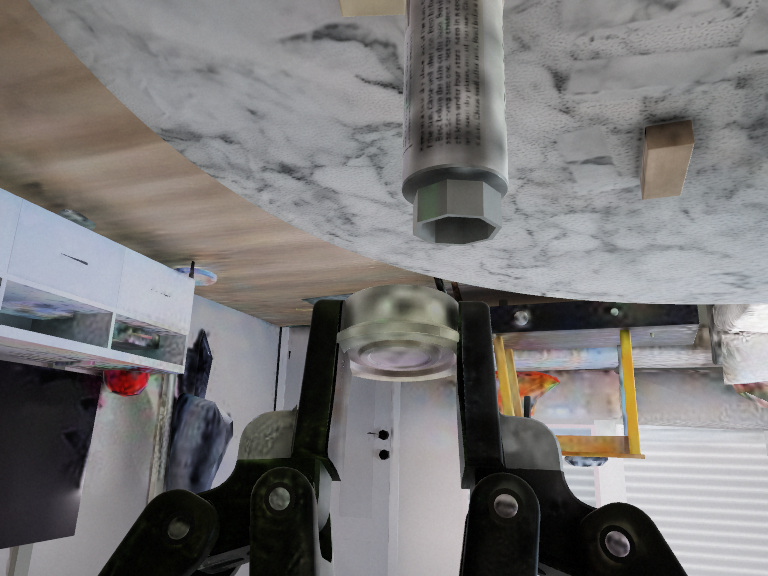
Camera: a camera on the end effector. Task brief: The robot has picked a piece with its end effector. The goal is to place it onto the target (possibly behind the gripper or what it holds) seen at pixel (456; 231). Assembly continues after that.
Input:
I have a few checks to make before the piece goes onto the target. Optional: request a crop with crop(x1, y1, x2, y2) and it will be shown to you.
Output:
crop(260, 90, 620, 450)
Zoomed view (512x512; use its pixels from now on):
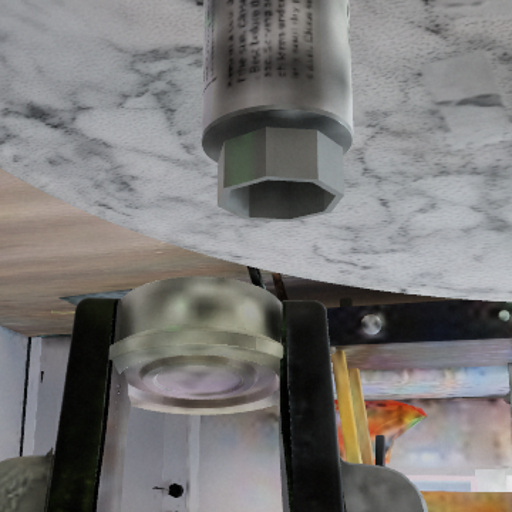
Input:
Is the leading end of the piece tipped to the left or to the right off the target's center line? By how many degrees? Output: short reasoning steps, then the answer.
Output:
Leading end at (199, 311)
10 mm back along its center line: (198, 367)
If it were straight, that would be at (198, 369)
The difference has a component of 0.5 px to the right
At about 5.99 px/mm, that's 0.5 / 5.99 = 0.1 mm
Its rear end leans asin(0.1 / 10) = 1° that way, so its leading end points to the left
So: left, 1°
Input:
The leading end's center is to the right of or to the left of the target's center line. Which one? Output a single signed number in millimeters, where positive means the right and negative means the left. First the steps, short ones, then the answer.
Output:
Leading end at (199, 311), target at (279, 201)
Gap along the axis ≈ 23.0 mm
Pushed straight on, it lands at (202, 186)
Its miss has a component of 77.1 px to the left
Scale that way ≈ 5.5 px/mm
Offset = 77.1 / 5.5 = 14.0 mm
So: -14.0
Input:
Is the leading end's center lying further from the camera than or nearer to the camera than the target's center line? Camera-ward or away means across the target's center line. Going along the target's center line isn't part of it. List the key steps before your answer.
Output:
Leading end at (199, 311), target at (279, 201)
Gap along the axis ≈ 23.0 mm
Pushed straight on, it lands at (202, 186)
Its miss has a component of 15.0 px nearer to the camera
Scale that way ≈ 2.05 px/mm
Offset = 15.0 / 2.05 = 7.3 mm
So: nearer
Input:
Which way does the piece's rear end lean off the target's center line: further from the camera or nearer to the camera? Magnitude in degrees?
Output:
nearer, 10°
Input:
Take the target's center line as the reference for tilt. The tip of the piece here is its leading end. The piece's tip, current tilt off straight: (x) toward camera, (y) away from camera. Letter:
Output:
y
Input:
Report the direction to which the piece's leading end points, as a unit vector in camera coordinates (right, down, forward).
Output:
[0.03, -0.90, 0.43]
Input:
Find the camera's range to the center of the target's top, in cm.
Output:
15.2 cm
